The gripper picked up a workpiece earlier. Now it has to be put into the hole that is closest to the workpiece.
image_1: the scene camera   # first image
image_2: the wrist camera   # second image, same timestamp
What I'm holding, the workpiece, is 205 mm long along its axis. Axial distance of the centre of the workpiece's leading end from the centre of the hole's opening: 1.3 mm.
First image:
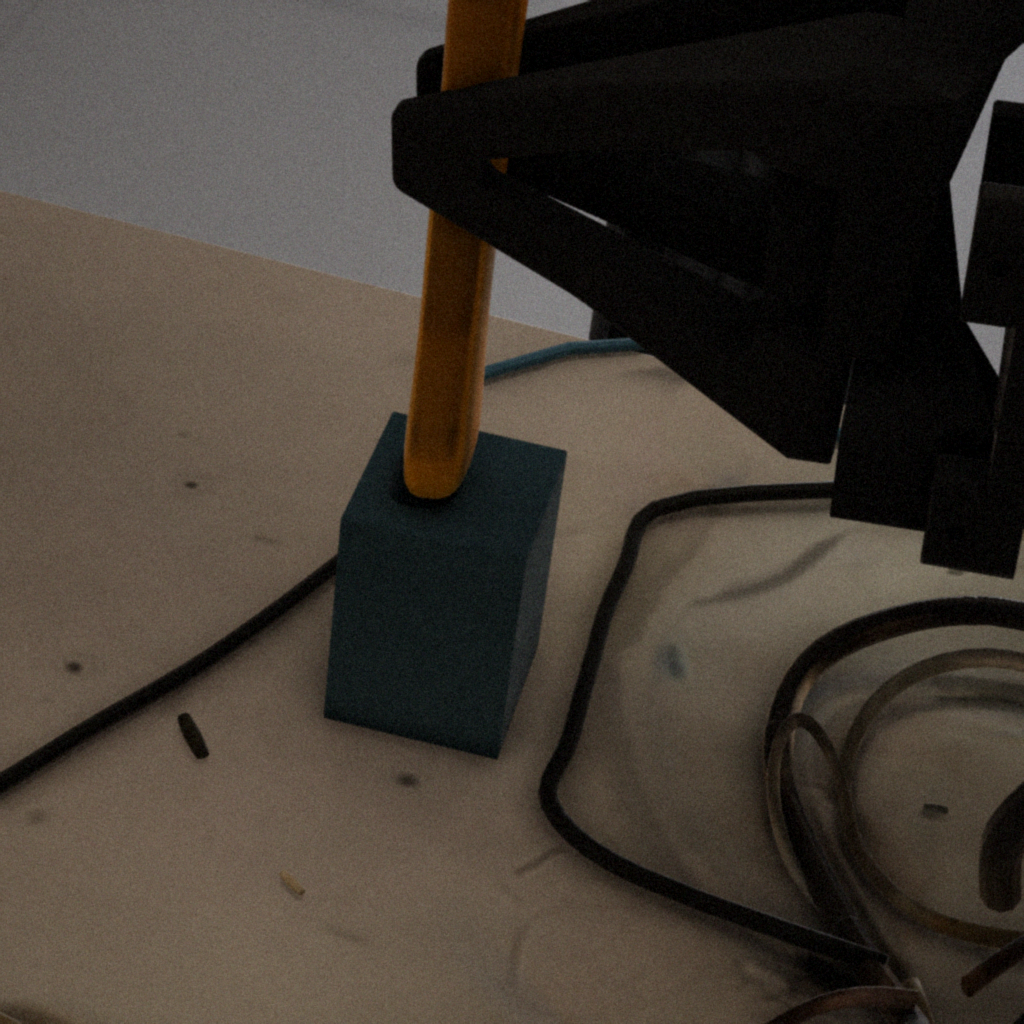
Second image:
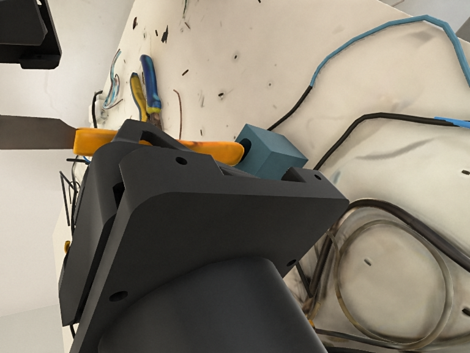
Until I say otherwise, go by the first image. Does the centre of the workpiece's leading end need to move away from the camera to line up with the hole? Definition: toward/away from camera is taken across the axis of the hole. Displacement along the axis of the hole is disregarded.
yes
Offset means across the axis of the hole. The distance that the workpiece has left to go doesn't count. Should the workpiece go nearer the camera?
No
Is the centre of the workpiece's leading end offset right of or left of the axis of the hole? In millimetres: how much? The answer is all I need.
right, 1 mm
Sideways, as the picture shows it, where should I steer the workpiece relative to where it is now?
Further left
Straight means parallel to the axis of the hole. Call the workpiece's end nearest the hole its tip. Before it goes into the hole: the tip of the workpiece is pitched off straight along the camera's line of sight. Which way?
Away from the lens
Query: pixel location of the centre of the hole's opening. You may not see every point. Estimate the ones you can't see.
(428, 474)
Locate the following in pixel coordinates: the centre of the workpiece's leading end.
(436, 479)
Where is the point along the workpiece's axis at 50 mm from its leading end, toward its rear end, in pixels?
(461, 248)
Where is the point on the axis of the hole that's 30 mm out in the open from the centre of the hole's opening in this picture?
(444, 331)
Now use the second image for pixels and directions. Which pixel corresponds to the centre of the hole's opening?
(241, 150)
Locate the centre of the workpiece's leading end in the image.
(239, 155)
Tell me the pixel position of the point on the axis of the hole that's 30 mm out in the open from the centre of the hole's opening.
(208, 143)
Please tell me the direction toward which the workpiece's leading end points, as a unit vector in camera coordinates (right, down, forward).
[0.75, 0.00, 0.67]
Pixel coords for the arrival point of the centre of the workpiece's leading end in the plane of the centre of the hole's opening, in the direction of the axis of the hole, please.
(241, 155)
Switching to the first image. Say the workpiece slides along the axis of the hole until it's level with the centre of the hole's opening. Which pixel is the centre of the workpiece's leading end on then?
(435, 485)
